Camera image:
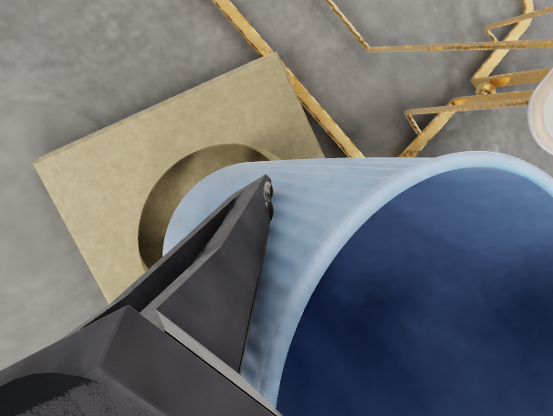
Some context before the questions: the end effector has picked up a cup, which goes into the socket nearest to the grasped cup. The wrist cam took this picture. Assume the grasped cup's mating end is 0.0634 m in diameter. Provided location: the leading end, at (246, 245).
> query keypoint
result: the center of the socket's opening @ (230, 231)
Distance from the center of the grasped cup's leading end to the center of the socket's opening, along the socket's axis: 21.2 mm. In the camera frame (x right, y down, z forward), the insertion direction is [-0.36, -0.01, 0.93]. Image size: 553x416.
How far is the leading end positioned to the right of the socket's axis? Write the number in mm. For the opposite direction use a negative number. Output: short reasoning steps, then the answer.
Leading end at (246, 245), socket at (230, 231)
Gap along the axis ≈ 21.2 mm
Pushed straight in, it lands at (233, 234)
Its miss has a component of 3.2 px to the right
Scale that way ≈ 2.73 px/mm
Offset = 3.2 / 2.73 = 1.2 mm
Answer: 1.2

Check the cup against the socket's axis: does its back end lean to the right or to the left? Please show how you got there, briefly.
Leading end at (246, 245)
50 mm back along its center line: (319, 289)
If it were straight, that would be at (287, 283)
The difference has a component of 32.7 px to the right
At about 3.67 px/mm, that's 32.7 / 3.67 = 8.9 mm
Its back end leans asin(8.9 / 50) = 10° that way, so its leading end points to the left
Answer: Right

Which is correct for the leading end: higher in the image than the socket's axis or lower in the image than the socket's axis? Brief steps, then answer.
Leading end at (246, 245), socket at (230, 231)
Gap along the axis ≈ 21.2 mm
Pushed straight in, it lands at (233, 234)
Its miss has a component of 2.7 px toward the bottom of the picture
Scale that way ≈ 2.73 px/mm
Offset = 2.7 / 2.73 = 1.0 mm
Answer: Lower
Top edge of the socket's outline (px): (230, 143)
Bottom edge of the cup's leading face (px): (244, 328)
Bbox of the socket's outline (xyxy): [138, 143, 313, 320]
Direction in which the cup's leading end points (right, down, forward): [-0.52, -0.06, 0.85]
